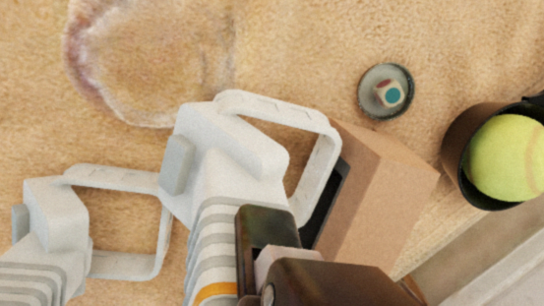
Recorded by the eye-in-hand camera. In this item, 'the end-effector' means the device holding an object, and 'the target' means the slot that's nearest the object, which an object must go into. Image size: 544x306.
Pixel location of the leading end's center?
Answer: (318, 174)
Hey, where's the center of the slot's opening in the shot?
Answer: (310, 218)
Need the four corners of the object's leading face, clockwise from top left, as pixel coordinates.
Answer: (329, 124), (344, 144), (307, 225), (297, 199)
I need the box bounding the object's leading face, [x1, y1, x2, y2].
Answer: [297, 124, 344, 225]
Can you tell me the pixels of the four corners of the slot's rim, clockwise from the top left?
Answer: (323, 156), (343, 177), (295, 283), (283, 253)
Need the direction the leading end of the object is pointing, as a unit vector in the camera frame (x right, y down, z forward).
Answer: [0.90, 0.22, 0.38]
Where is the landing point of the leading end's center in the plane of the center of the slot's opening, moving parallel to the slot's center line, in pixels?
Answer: (324, 175)
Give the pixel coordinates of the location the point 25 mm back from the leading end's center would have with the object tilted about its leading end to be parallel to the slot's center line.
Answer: (284, 167)
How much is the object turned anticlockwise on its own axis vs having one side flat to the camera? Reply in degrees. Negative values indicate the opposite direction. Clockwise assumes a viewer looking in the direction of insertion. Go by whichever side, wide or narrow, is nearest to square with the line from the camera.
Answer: -29.8
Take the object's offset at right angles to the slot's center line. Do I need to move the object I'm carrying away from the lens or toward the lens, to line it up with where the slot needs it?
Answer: I need to move it away from the lens.
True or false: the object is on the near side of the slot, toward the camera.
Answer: True
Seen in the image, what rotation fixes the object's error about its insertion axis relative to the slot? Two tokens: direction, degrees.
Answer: anticlockwise 7.1
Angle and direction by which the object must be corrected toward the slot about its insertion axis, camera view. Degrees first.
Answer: 7.1° counterclockwise
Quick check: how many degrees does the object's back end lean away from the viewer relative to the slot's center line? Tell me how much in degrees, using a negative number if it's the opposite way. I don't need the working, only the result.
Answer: +3.4
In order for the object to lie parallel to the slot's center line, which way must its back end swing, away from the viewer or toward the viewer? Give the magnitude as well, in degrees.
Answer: 3.4° toward
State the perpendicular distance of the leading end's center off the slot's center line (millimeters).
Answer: 30.1
